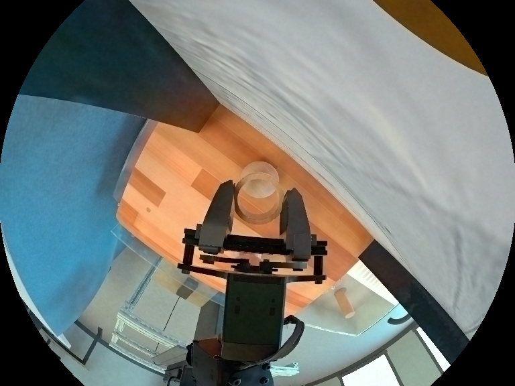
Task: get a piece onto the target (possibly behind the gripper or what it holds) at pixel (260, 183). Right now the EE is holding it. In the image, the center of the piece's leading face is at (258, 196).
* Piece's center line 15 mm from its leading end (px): (258, 199)
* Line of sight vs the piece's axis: 11°
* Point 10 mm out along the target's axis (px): (260, 186)
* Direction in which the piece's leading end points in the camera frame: [-0.02, -0.18, 0.98]
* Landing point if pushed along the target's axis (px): (256, 187)
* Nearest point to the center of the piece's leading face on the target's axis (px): (262, 191)
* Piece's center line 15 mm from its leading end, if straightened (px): (258, 202)
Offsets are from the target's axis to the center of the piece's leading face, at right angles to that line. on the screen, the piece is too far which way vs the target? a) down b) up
a
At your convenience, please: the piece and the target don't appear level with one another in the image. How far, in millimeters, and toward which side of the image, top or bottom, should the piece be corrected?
Toward the top, 3.9 mm
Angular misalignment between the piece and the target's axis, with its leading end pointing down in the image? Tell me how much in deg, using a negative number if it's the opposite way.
7
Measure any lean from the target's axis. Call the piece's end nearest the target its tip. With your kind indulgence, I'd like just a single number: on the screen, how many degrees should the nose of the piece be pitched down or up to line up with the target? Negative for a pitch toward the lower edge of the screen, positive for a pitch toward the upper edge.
+7°
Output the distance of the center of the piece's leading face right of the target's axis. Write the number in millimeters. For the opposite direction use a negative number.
-3.4
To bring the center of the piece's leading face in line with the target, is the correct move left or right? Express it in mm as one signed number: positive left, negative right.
-3.4
